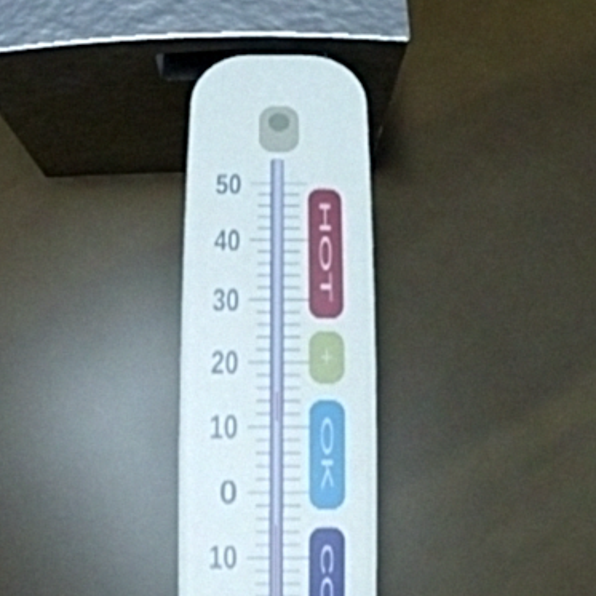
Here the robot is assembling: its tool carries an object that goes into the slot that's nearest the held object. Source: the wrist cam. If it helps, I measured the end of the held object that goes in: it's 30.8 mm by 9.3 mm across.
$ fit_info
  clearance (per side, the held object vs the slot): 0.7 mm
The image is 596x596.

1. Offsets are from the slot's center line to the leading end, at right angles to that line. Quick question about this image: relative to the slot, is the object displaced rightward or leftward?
It's displaced rightward.
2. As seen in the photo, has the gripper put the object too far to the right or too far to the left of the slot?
It has put it too far to the right.
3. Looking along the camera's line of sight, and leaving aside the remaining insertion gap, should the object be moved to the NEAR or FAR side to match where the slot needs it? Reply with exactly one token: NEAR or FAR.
FAR
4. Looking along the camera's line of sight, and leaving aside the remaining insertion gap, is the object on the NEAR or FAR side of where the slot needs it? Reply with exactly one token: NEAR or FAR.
NEAR
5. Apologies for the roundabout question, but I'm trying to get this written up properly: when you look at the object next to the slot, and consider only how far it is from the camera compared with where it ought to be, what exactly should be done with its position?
Move it farther from the camera
